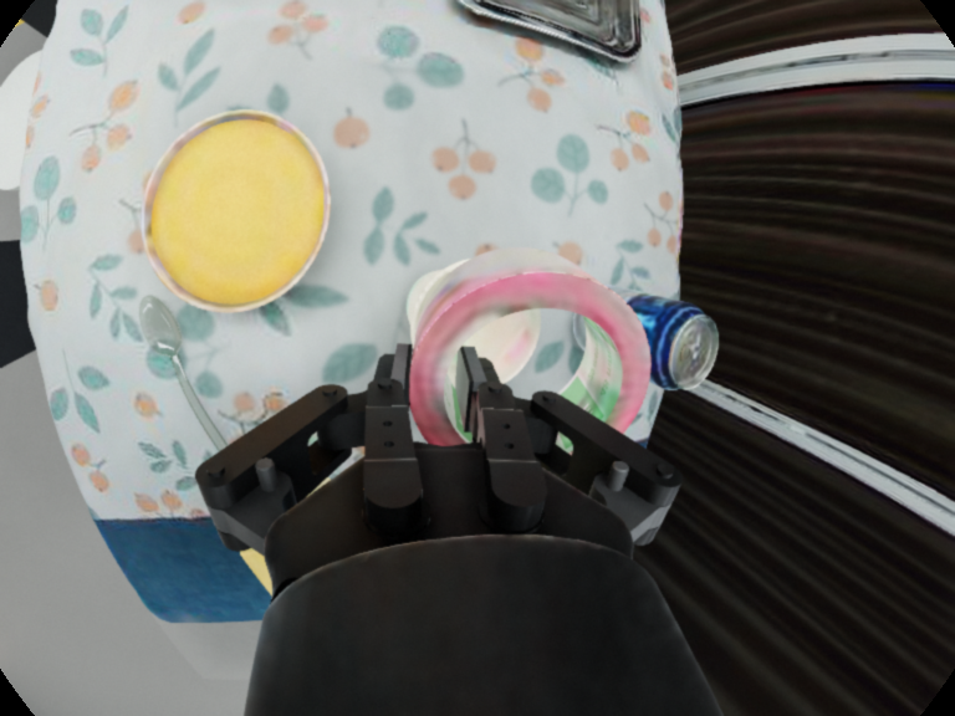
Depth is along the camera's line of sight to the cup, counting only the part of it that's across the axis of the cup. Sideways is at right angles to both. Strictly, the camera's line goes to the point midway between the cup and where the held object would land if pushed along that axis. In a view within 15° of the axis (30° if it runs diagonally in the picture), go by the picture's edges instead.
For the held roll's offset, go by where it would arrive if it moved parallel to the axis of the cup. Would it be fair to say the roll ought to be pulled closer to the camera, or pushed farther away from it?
pulled
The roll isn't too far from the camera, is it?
Yes, it is.
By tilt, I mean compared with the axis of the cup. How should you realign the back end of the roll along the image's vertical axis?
Tilt it up
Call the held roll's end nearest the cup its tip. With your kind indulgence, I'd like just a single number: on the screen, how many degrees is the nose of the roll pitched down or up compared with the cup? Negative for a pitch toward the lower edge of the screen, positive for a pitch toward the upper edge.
+15.6°
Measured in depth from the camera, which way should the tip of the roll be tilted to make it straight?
Toward the camera
